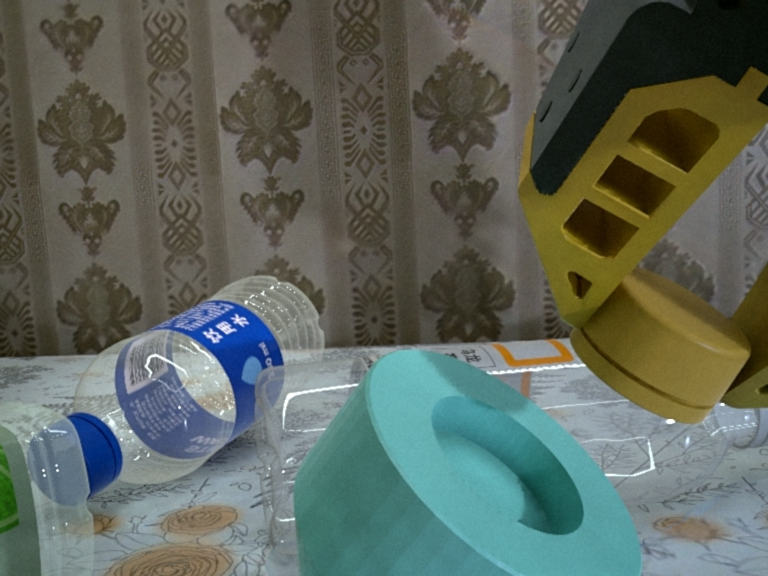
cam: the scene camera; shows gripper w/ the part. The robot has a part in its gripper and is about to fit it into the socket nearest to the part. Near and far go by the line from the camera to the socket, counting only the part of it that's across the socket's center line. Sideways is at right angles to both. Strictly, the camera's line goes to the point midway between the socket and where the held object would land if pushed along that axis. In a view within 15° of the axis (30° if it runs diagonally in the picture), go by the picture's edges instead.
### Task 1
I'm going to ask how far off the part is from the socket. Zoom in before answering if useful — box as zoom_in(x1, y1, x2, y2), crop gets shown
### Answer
zoom_in(298, 106, 768, 576)
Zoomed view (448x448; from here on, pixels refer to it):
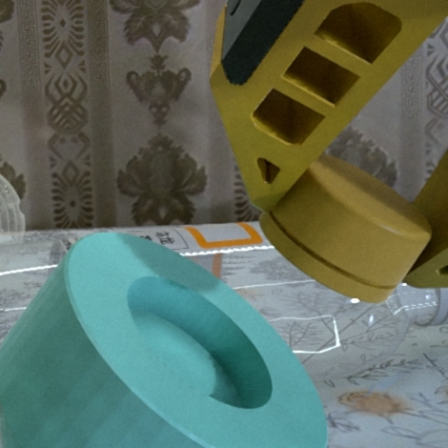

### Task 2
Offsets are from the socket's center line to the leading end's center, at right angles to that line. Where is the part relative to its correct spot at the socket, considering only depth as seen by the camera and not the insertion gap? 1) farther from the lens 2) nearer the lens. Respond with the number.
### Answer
1

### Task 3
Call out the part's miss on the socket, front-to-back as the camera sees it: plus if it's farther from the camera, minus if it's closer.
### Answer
+13 mm

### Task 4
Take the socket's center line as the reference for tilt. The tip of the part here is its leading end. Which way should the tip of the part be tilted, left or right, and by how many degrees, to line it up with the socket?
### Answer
Left, 6.7 degrees

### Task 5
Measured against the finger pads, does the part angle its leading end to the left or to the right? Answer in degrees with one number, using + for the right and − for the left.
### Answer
+1.7

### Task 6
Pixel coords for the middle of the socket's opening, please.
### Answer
(200, 338)

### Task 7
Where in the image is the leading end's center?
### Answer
(322, 255)

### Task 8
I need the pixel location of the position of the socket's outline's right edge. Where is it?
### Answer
(269, 400)

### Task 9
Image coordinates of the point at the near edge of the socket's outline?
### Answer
(171, 369)

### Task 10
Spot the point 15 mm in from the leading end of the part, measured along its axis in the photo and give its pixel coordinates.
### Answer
(363, 195)

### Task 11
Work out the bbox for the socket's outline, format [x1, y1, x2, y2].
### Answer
[126, 276, 271, 408]

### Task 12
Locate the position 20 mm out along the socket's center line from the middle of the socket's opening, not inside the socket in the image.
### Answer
(260, 268)

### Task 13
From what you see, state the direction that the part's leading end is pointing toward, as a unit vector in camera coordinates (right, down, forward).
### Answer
[-0.44, 0.82, 0.37]

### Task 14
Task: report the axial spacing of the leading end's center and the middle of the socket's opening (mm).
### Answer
26 mm

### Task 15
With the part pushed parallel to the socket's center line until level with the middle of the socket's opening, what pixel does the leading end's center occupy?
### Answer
(245, 343)

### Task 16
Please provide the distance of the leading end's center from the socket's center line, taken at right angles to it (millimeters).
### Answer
15 mm
